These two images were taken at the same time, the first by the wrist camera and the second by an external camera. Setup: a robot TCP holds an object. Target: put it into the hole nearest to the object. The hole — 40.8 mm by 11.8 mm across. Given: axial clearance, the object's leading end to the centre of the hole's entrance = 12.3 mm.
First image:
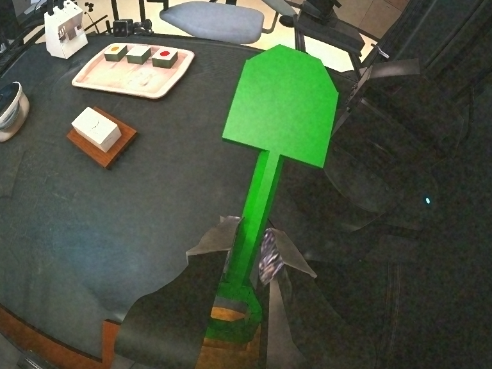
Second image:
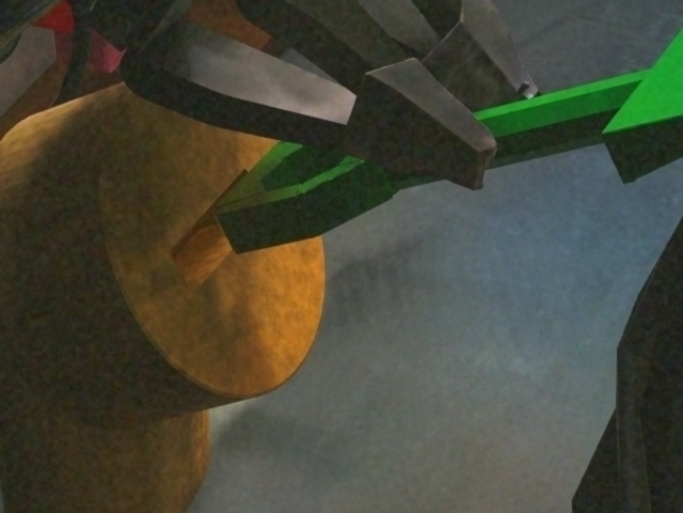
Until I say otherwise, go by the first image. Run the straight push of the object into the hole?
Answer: Not yet. Tilt the object's back end 2.9° left and 2.6° towards the camera, pivoting on its leading end. Shift the object 2.1 mm right and 5.0 mm away from the camera. Then push it straight in.
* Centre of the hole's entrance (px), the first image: (220, 342)
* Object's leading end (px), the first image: (218, 334)
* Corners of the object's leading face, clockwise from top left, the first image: (191, 323), (245, 333), (246, 344), (189, 334)
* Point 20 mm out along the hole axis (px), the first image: (225, 322)
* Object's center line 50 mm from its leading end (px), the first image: (239, 268)
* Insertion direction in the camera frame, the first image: [-0.22, 0.97, 0.08]
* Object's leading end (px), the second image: (254, 195)
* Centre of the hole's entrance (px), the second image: (219, 229)
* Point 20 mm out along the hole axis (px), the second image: (283, 209)
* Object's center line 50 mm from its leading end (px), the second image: (421, 155)
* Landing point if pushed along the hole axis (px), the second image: (215, 207)
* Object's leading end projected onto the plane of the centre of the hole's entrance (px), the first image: (215, 346)
